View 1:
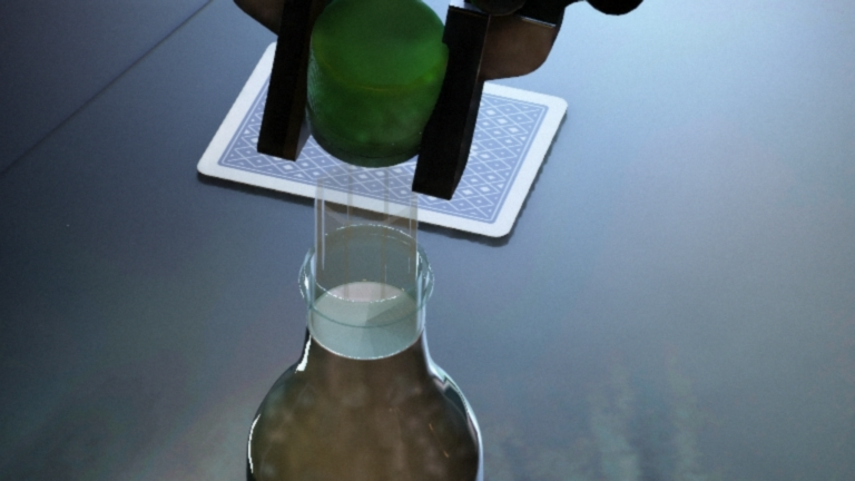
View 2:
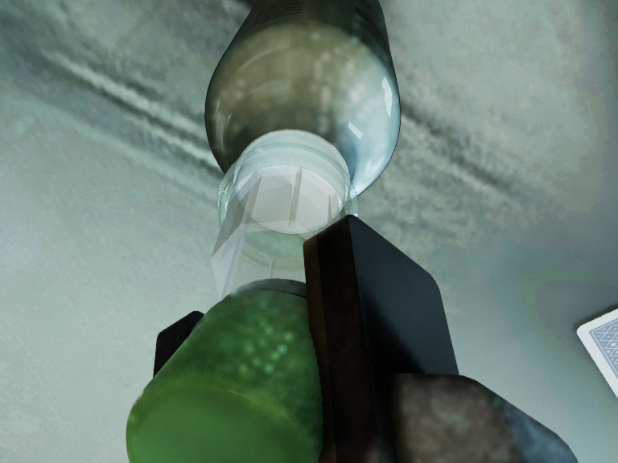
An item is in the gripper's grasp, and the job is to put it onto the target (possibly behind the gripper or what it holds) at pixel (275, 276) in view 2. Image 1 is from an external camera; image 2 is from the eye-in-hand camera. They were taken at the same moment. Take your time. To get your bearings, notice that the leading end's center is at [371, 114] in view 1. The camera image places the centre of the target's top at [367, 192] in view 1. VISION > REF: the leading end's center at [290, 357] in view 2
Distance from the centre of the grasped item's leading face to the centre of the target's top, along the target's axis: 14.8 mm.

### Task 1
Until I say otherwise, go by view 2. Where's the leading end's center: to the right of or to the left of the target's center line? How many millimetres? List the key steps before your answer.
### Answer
Leading end at [290, 357], target at [275, 276]
Gap along the axis ≈ 14.8 mm
Pushed straight on, it lands at [298, 295]
Its miss has a component of 24.7 px to the right
Scale that way ≈ 6.4 px/mm
Offset = 24.7 / 6.4 = 3.9 mm
=> 3.9 mm right
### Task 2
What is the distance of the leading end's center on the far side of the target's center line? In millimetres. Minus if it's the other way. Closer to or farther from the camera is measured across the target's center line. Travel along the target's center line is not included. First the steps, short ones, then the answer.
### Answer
View 2: leading end at [290, 357], target at [275, 276]
View 1: leading end at [371, 114], target at [367, 192]
Let g be the gap along the axis, d the offset away from view 2's camera, and s the offset to the right in view 2
s ≈ 3.9 mm
In view 2 it looks 10.7 mm out along the axis: 0.56 g + 0.83 d - 0.03 s = 10.7
In view 1 it looks 0.8 mm across the axis (right is positive): 0.88 d - 0.48 s = 0.8
Solving: g = 14.8 mm, d = 3.0 mm
=> +3.0
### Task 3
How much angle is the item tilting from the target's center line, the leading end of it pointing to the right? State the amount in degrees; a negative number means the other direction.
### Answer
+15
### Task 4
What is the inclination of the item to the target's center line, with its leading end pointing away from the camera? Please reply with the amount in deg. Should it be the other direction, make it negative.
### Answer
+4
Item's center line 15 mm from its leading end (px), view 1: [377, 65]
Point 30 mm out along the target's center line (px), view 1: [367, 64]
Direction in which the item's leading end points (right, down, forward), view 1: [-0.09, 0.56, 0.82]
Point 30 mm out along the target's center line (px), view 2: [251, 420]
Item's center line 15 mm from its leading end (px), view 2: [249, 428]
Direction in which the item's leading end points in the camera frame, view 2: [0.30, -0.39, 0.87]
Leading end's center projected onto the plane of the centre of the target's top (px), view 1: [371, 175]
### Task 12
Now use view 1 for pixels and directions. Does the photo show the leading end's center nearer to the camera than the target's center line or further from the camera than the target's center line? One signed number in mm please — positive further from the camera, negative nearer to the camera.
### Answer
+4.8
